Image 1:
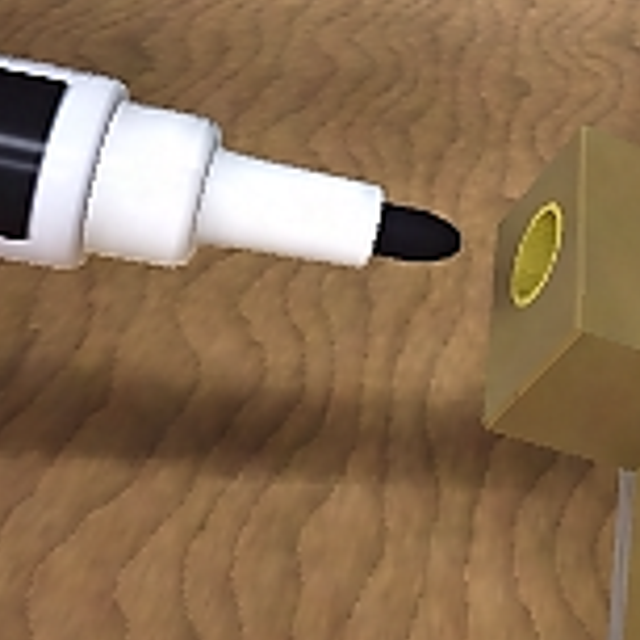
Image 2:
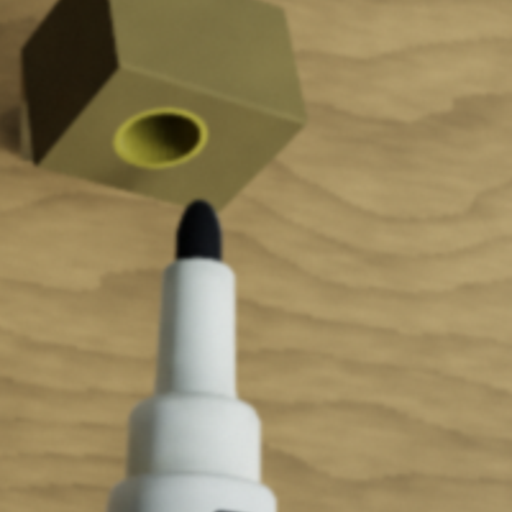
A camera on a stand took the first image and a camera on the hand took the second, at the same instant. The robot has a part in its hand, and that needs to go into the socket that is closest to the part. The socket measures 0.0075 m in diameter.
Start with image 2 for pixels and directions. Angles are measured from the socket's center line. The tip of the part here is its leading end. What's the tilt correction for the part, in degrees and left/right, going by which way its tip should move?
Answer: 10° left
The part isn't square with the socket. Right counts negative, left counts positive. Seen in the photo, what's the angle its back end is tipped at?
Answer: 10°
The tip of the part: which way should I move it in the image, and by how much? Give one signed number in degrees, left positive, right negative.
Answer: 10°
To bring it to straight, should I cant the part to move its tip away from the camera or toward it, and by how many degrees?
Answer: Tip away from the camera, 10°
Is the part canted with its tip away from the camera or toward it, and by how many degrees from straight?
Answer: Tip toward the camera, 10°
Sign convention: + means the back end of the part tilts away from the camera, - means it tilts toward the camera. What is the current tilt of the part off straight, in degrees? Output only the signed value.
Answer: +10
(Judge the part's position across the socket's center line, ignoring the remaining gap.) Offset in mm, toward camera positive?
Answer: -1 mm
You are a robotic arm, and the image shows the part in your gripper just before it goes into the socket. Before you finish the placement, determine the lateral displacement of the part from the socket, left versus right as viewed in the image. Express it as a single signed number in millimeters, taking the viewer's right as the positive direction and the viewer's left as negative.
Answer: +3 mm
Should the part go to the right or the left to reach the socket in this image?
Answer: The left
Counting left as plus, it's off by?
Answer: -3 mm
